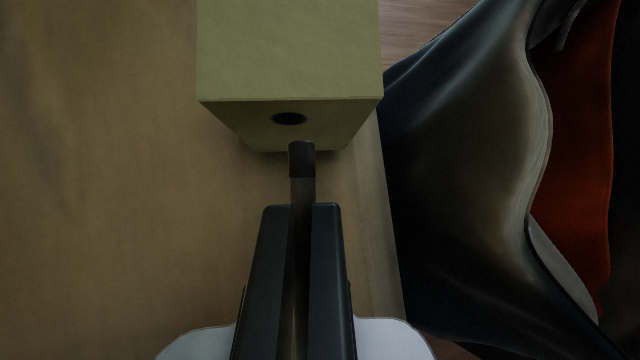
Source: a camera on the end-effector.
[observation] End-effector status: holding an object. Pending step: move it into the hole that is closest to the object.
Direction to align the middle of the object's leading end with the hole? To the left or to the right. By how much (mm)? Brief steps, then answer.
Leading end at [301, 141], hole at [289, 119]
Gap along the axis ≈ 9.0 mm
Pushed straight in, it lands at [300, 111]
Its miss has a component of 11.3 px to the right
Scale that way ≈ 3.28 px/mm
Offset = 11.3 / 3.28 = 3.4 mm
So: left, 3.4 mm

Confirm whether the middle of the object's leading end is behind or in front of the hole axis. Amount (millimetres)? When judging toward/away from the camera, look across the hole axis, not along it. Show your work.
Leading end at [301, 141], hole at [289, 119]
Gap along the axis ≈ 9.0 mm
Pushed straight in, it lands at [300, 111]
Its miss has a component of 7.9 px toward the viewer
Scale that way ≈ 1.23 px/mm
Offset = 7.9 / 1.23 = 6.4 mm
So: in front, 6.4 mm

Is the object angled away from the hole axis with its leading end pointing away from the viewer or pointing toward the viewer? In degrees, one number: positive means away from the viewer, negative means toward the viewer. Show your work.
Leading end at [301, 141]
50 mm back along its center line: [306, 308]
If it were straight, that would be at [307, 322]
The difference has a component of 12.6 px away from the viewer
At about 1.84 px/mm, that's 12.6 / 1.84 = 6.8 mm
Its back end leans asin(6.8 / 50) = 8° that way, so its leading end points toward the viewer
So: -8

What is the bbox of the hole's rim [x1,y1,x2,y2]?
[272, 112, 305, 124]

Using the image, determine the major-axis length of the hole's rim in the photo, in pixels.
34 px

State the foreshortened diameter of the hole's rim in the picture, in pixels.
12 px

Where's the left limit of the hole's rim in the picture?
[272, 119]

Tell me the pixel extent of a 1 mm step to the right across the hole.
3.2

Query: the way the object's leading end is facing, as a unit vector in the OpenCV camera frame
[-0.03, -1.00, -0.05]
